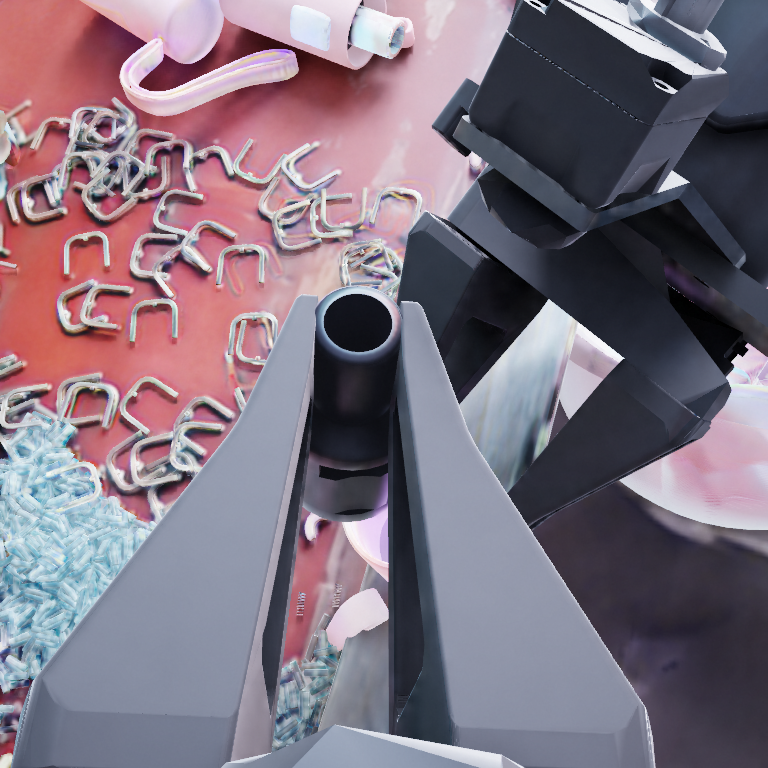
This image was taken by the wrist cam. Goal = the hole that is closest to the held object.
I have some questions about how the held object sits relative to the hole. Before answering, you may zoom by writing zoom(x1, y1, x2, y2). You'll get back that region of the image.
zoom(190, 250, 590, 650)
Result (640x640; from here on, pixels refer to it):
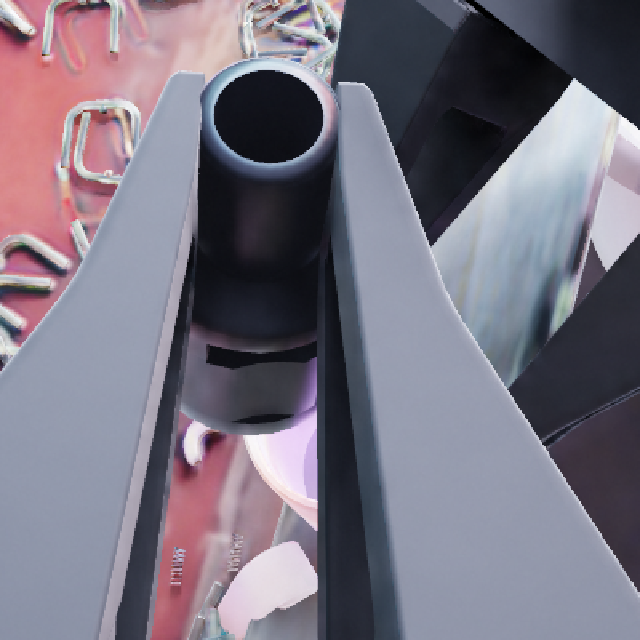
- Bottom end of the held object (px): [250, 335]
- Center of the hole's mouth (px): [342, 408]
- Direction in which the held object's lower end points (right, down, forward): [-0.07, 0.47, 0.88]
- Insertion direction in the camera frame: [0.13, 0.33, 0.93]
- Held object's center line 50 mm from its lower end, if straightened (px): [160, 203]
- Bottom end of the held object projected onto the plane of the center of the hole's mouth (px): [287, 390]

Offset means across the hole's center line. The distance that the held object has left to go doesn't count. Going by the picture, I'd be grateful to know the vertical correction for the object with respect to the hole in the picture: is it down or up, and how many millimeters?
Down, 3 mm

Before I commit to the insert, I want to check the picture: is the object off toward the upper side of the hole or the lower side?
It's off toward the upper side in the picture.

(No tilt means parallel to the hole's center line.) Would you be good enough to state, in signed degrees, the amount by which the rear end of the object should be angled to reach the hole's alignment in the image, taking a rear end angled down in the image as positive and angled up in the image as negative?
+9°

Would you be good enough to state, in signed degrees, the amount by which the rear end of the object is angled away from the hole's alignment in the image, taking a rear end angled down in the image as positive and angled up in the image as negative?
-9°

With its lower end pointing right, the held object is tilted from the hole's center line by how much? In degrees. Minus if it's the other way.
-11

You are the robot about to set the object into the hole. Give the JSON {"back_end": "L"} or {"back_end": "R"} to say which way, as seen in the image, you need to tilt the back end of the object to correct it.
{"back_end": "L"}

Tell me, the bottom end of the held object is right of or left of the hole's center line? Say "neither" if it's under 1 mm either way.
Left

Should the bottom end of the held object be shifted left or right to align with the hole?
Right
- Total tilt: 14 degrees
